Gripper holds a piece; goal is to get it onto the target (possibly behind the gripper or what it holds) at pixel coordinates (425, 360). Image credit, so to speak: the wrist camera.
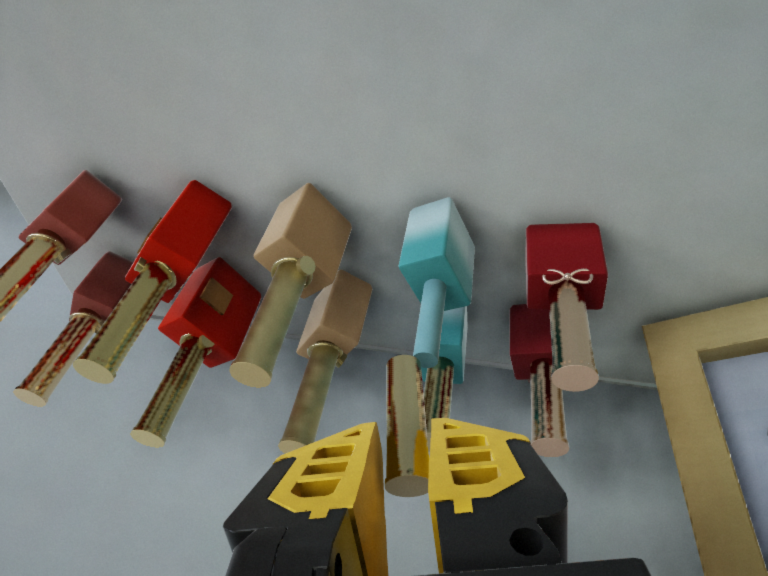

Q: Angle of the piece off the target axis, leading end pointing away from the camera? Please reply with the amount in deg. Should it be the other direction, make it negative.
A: 2
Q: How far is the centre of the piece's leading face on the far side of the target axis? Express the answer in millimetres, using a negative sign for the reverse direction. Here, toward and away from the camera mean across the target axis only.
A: 1
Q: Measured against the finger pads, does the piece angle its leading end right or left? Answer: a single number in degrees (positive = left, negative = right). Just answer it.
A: 0
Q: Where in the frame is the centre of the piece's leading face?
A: (403, 365)
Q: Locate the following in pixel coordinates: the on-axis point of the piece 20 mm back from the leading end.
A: (405, 414)
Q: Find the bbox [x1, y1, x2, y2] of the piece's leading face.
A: [386, 354, 421, 375]
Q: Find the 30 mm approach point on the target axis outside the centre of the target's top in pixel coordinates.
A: (414, 435)
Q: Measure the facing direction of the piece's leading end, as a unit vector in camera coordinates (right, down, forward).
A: [-0.01, -0.71, 0.71]
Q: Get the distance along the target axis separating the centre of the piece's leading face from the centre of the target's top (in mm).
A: 3
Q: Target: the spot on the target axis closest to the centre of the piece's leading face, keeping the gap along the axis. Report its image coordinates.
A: (424, 367)
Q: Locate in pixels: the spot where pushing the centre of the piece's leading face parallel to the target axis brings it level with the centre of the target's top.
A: (404, 358)
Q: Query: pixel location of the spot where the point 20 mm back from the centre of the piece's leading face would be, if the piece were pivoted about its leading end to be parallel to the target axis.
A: (395, 414)
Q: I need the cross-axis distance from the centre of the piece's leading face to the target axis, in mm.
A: 7
